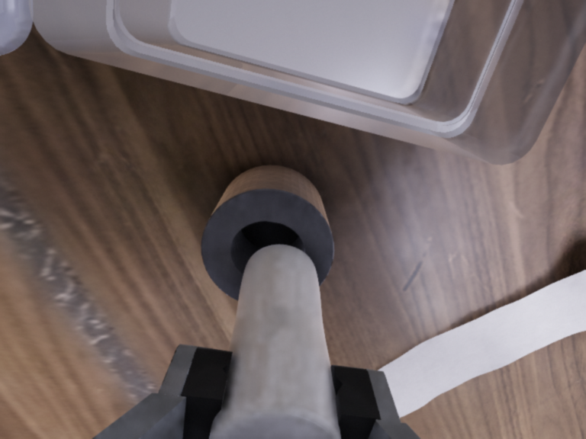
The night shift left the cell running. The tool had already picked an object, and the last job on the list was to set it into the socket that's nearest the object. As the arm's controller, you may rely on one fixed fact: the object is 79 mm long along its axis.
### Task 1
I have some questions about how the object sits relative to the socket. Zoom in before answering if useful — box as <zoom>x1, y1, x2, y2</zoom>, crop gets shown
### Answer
<zoom>120, 109, 450, 439</zoom>
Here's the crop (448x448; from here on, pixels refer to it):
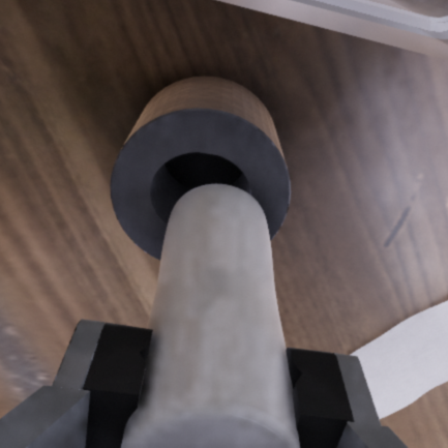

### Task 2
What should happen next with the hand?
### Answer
Move the object 0.6 cm to the left and 0.8 cm nearer to the camera. Then push it straight in.

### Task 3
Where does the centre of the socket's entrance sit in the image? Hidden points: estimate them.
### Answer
(200, 195)

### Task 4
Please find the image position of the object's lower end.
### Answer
(218, 221)

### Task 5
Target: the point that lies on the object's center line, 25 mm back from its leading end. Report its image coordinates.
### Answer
(216, 269)

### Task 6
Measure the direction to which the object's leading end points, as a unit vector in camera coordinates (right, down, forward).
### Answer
[-0.02, -0.39, 0.92]

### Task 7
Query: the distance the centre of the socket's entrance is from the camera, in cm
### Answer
15.0 cm

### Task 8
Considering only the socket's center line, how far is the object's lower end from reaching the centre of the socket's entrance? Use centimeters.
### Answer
0.2 cm

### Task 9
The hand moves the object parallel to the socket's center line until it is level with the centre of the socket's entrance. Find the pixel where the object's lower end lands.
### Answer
(218, 219)
